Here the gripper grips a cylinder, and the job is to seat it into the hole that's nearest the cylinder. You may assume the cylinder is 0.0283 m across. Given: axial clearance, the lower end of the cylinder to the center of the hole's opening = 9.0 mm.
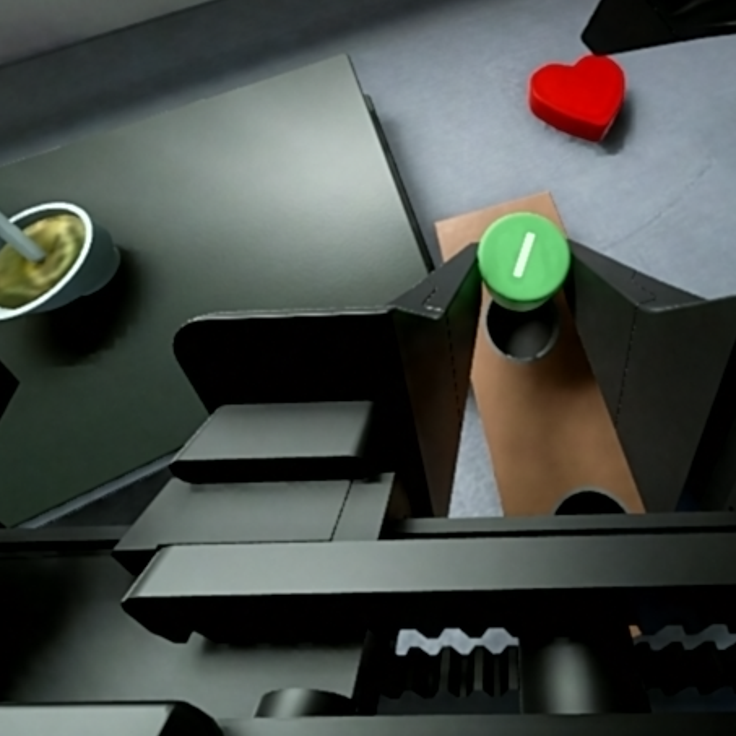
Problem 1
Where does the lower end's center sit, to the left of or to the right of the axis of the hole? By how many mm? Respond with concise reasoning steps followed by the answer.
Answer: Lower end at (519, 274), hole at (522, 320)
Gap along the axis ≈ 9.0 mm
Pushed straight in, it lands at (518, 278)
Its miss has a component of 2.8 px to the left
Scale that way ≈ 2.46 px/mm
Offset = 2.8 / 2.46 = 1.1 mm
Answer: left, 1.1 mm
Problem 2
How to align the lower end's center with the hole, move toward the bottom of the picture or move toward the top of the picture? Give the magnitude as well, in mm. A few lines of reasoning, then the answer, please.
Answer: Lower end at (519, 274), hole at (522, 320)
Gap along the axis ≈ 9.0 mm
Pushed straight in, it lands at (518, 278)
Its miss has a component of 41.3 px toward the top of the picture
Scale that way ≈ 2.5 px/mm
Offset = 41.3 / 2.5 = 16.5 mm
Answer: down, 16.5 mm
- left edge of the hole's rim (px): (486, 320)
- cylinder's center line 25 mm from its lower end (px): (523, 257)
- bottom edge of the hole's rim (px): (524, 360)
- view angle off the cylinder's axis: 12°
